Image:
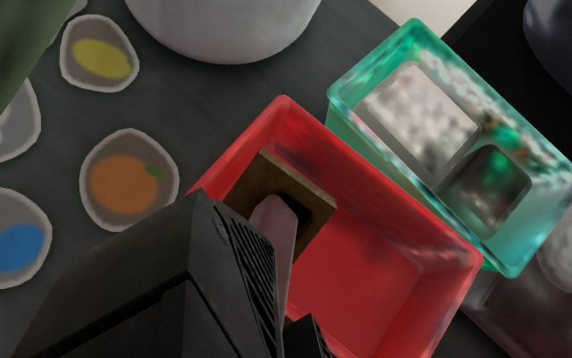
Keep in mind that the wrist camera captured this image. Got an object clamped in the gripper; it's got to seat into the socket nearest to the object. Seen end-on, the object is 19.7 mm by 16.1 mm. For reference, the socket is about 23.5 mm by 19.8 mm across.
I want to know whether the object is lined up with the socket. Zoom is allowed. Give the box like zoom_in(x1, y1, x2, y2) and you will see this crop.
zoom_in(190, 150, 330, 290)
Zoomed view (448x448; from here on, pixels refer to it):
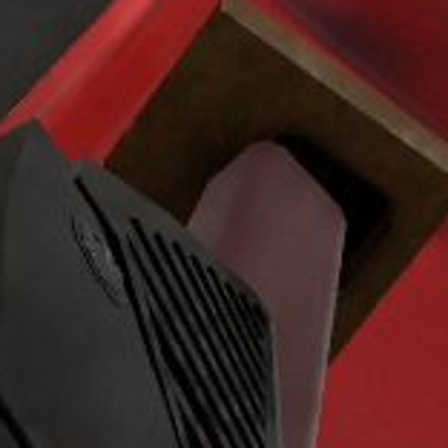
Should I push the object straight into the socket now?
No. Swing the object's rear end 2 degrees right, pivoting on its leading end. Roll it 11 degrees counterclockwise, as seen from its rear end. Shift the object 5 mm right. Then push it straight in.
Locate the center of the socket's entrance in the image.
(307, 215)
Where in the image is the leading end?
(273, 210)
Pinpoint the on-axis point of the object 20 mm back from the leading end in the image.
(259, 254)
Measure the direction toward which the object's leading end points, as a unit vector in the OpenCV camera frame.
[0.07, -0.22, 0.97]
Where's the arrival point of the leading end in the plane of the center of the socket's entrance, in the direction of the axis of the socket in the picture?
(273, 210)
